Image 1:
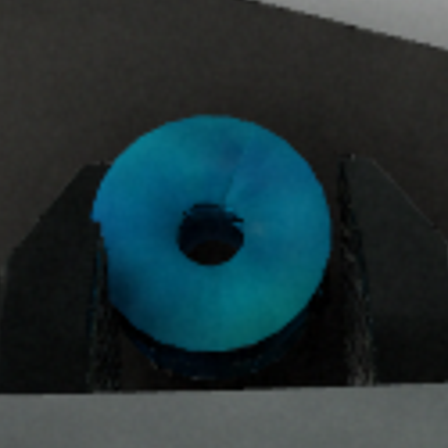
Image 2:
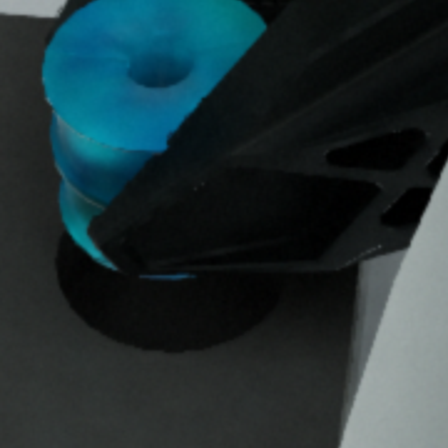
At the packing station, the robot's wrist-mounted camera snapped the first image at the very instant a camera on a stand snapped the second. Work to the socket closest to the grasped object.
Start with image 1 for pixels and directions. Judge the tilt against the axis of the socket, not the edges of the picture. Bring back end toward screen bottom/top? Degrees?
Toward screen bottom, 4°
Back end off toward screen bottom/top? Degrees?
Toward screen top, 4°
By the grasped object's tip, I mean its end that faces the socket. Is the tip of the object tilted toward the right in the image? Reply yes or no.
no
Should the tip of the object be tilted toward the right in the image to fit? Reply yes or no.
yes
